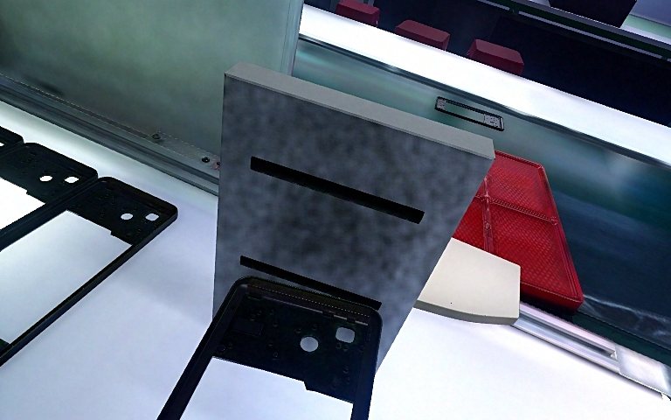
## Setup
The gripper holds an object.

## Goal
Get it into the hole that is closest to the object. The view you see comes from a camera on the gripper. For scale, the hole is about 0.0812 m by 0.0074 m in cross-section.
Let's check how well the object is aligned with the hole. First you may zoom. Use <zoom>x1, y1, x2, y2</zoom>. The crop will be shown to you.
<zoom>180, 150, 450, 420</zoom>
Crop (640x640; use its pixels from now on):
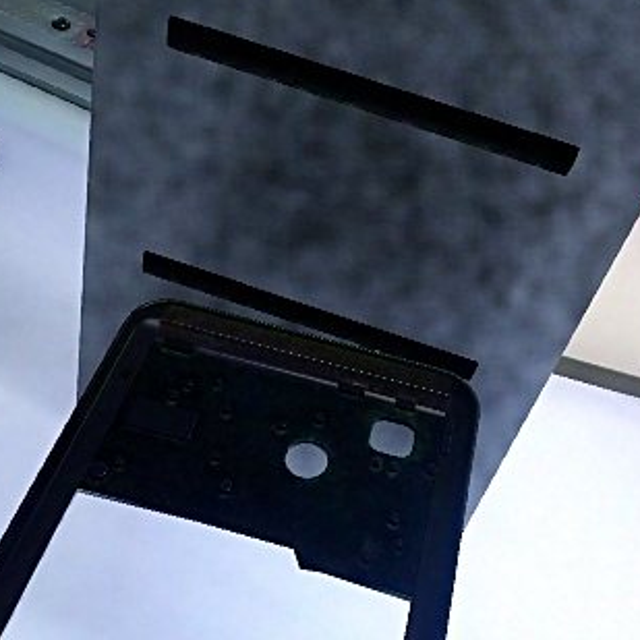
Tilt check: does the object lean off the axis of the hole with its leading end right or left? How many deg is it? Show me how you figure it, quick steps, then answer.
Leading end at (309, 341)
50 mm back along its center line: (239, 543)
If it were straight, that would be at (236, 541)
The difference has a component of 3.4 px right
At about 5.39 px/mm, that's 3.4 / 5.39 = 0.6 mm
Its back end leans asin(0.6 / 50) = 1° that way, so its leading end points left
So: Left, 1 degree
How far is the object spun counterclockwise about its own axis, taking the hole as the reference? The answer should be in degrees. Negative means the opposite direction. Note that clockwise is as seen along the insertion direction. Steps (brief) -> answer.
Across its leading end, its midline runs from (161, 303) to (461, 381)
Matched to the hole, that would run from (161, 293) to (458, 390)
So it's rolled about 5° counterclockwise
So: +5
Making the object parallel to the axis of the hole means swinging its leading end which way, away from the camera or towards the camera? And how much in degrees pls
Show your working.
If it were straight, the object would be seen about 51° from end-on
It's seen about 51° from end-on
Its back end leans 51 - 51 = 0°
So: 0 degrees
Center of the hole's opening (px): (307, 316)
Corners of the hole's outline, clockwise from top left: (144, 250), (479, 362), (470, 381), (141, 271)
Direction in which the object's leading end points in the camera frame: [0.21, -0.58, 0.78]
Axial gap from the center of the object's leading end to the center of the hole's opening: 6.8 mm
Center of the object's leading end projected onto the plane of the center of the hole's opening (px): (317, 320)
